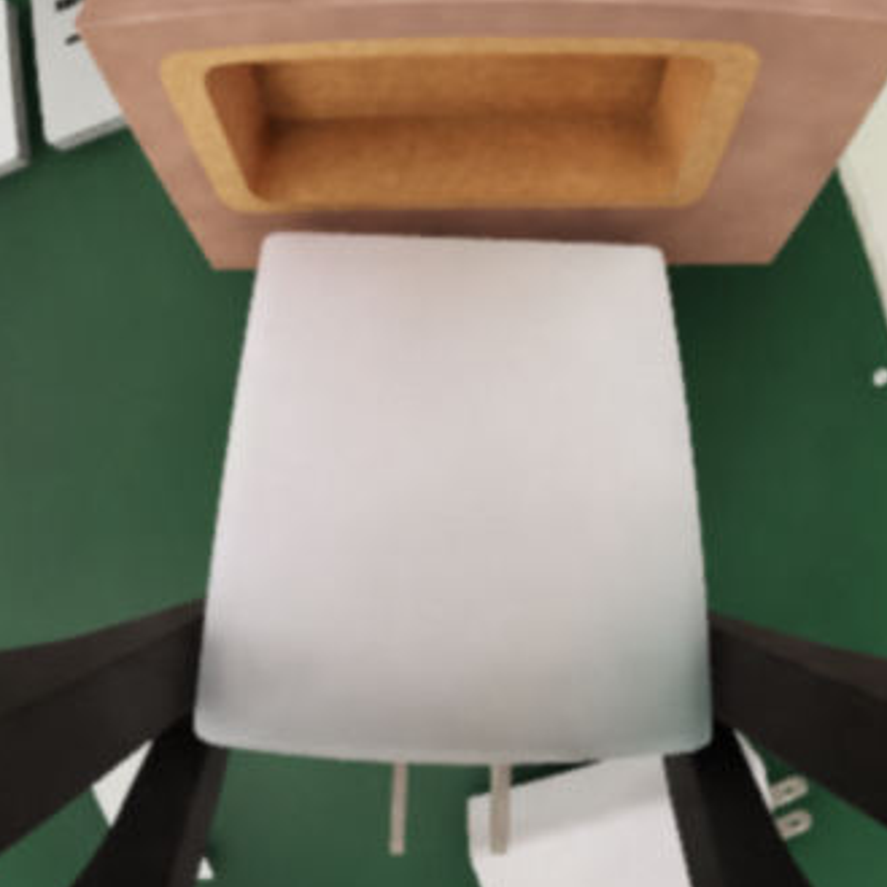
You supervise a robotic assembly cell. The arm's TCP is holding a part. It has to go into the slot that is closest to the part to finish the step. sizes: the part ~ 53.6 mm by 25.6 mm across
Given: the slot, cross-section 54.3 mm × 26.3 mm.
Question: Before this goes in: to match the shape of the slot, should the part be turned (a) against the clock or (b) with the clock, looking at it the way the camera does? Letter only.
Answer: a

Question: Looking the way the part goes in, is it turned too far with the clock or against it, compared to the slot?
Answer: With it

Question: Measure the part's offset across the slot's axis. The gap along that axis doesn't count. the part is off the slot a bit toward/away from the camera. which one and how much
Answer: away, 28.5 mm

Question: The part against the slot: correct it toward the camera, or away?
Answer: toward the camera

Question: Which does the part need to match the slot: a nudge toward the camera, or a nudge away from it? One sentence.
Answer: It needs a nudge toward the camera.

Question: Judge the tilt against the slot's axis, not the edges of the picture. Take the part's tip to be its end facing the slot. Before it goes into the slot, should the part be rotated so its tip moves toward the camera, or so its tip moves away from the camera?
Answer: It should be rotated so its tip moves toward the camera.

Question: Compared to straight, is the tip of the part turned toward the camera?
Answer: No

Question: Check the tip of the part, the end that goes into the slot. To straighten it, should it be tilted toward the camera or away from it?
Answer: Toward the camera
